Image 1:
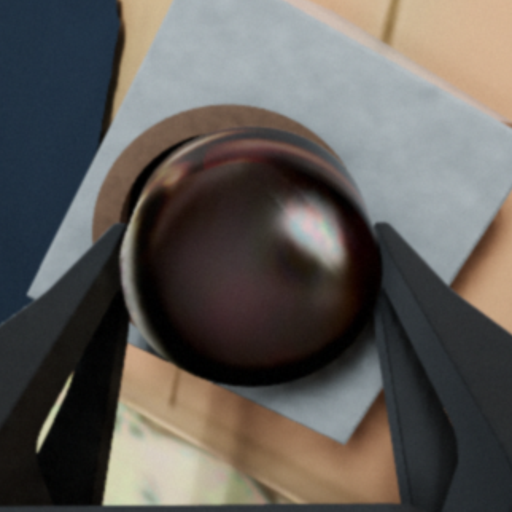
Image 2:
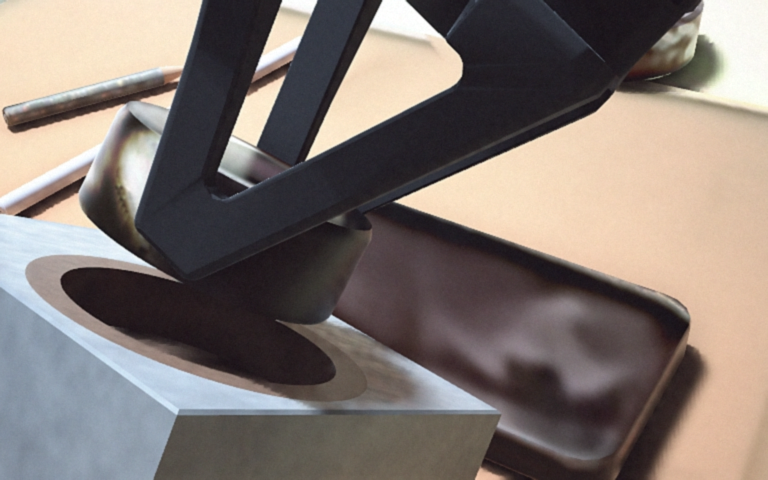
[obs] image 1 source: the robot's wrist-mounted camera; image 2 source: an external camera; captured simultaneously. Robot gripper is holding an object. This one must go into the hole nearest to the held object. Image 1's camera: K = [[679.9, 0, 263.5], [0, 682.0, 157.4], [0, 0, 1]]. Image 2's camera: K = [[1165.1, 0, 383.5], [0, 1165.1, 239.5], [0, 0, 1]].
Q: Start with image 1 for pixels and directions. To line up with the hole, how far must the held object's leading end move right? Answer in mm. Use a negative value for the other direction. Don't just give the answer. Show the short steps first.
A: Leading end at x=251, y=235, hole at x=229, y=239
Gap along the axis ≈ 11.3 mm
Pushed straight in, it lands at x=252, y=219
Its miss has a component of 21.3 px right
Scale that way ≈ 4.06 px/mm
Offset = 21.3 / 4.06 = 5.2 mm
=> -5.2
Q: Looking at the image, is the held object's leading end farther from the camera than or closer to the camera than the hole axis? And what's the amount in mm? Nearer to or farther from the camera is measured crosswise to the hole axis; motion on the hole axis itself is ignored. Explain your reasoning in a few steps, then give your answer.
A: Image 1: leading end at x=251, y=235, hole at x=229, y=239
Image 2: leading end at x=206, y=255, hole at x=201, y=322
Let g be the gap along the axis, d the offset away from image 1's camera, and s the offset to the right in image 1
s ≈ 5.2 mm
In image 1 it looks -1.4 mm out along the axis: 0.36 g + 0.93 d - 0.04 s = -1.4
In image 2 it looks 12.6 mm out along the axis: 0.97 g - 0.08 d + 0.23 s = 12.6
Solving: g = 11.3 mm, d = -5.7 mm
=> Closer, 5.7 mm
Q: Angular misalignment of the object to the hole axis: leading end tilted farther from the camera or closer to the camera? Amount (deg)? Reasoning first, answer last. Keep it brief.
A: Leading end at x=251, y=235
20 mm back along its center line: x=250, y=282
If it were straight, that would be at x=251, y=271
The difference has a component of 11.2 px farther from the camera
At about 4.61 px/mm, that's 11.2 / 4.61 = 2.4 mm
Its rear end leans asin(2.4 / 20) = 7° that way, so its leading end points closer to the camera
=> Closer, 7°
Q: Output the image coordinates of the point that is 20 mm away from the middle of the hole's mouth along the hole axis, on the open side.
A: x=226, y=273
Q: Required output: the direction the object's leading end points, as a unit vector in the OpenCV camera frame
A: [-0.01, -0.36, 0.93]
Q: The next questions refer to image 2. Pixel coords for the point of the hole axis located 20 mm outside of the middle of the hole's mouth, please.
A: x=237, y=225
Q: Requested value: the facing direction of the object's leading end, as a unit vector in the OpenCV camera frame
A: [-0.47, 0.87, 0.15]
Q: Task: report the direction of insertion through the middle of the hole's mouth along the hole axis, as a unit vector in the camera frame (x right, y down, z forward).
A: [-0.36, 0.92, 0.13]
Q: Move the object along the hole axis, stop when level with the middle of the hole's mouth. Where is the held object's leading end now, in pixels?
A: x=186, y=308
